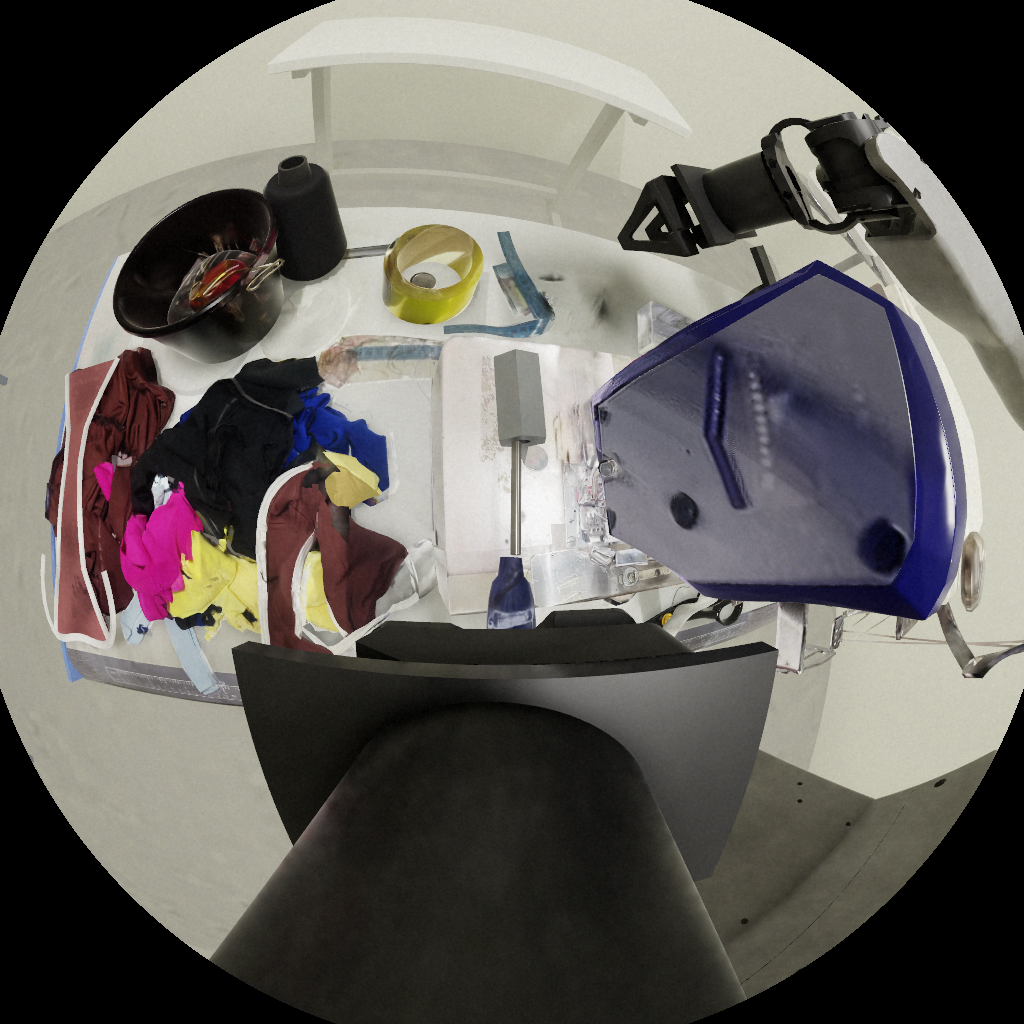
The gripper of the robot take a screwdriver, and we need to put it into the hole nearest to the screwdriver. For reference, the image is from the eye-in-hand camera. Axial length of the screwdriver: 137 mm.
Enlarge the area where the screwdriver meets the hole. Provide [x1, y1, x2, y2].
[470, 410, 570, 510]
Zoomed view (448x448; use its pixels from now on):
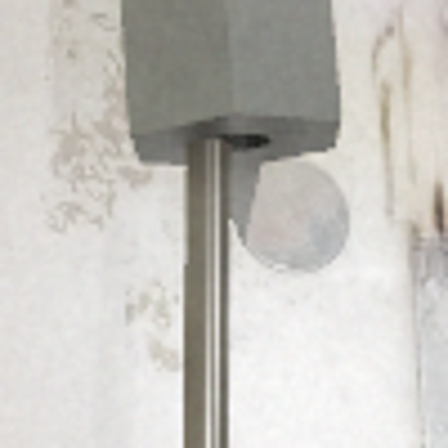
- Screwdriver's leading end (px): (208, 143)
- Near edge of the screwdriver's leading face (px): (207, 135)
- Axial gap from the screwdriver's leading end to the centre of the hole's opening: 1 mm
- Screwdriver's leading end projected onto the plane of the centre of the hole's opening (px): (208, 138)

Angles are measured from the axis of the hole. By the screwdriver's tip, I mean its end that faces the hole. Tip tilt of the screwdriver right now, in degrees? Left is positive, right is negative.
-4°

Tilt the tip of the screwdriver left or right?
Left
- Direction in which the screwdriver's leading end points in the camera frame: [0.00, -0.99, 0.15]
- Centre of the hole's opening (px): (236, 142)
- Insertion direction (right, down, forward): [-0.07, -1.00, 0.05]

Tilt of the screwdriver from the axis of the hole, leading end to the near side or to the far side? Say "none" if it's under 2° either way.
Far side
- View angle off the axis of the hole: 76°
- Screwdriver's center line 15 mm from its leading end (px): (209, 283)
